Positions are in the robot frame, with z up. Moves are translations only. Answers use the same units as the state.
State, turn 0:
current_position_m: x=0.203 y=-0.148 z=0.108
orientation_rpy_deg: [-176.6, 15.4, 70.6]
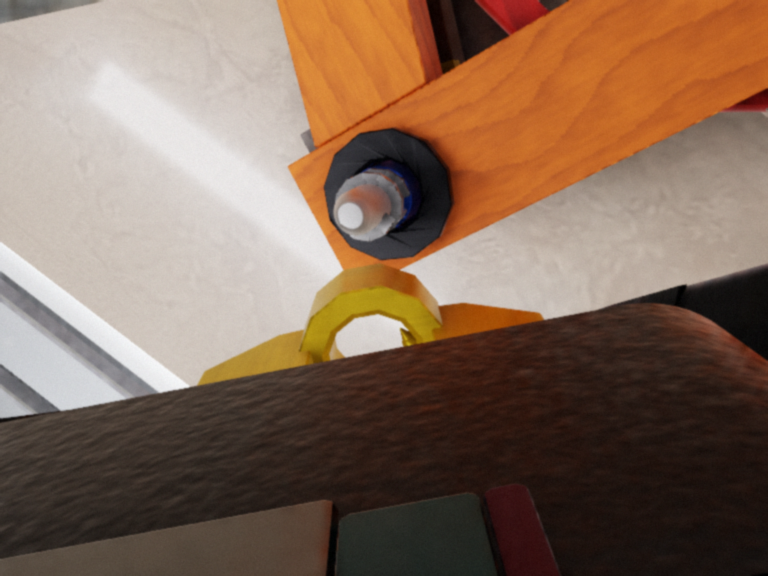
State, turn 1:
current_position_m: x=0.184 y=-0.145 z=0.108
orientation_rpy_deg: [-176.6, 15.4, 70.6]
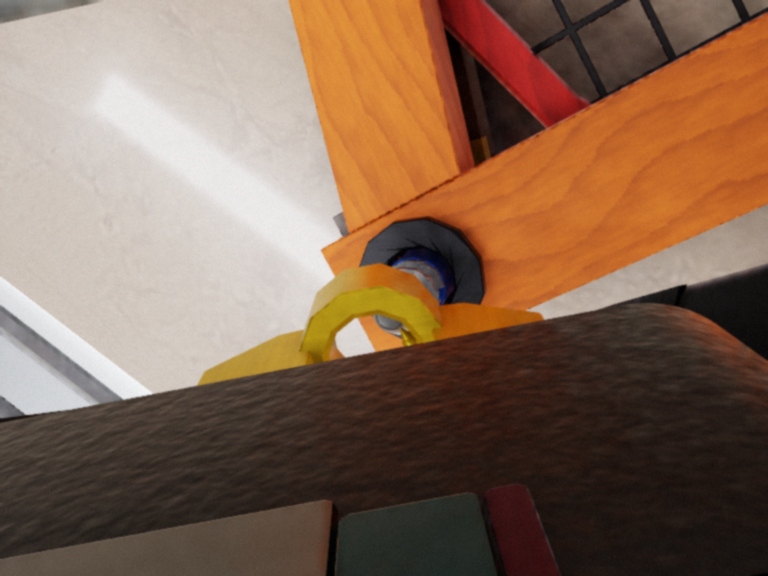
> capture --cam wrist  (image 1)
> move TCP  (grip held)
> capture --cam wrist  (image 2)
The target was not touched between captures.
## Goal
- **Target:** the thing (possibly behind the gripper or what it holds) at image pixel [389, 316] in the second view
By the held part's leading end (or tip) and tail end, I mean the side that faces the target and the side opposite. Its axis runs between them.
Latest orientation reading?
[-176.6, 15.4, 70.6]
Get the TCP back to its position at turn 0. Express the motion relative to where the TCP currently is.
x=0.019 y=-0.003 z=0.000
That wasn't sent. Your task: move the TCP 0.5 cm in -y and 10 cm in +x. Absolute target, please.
x=0.284 y=-0.150 z=0.108
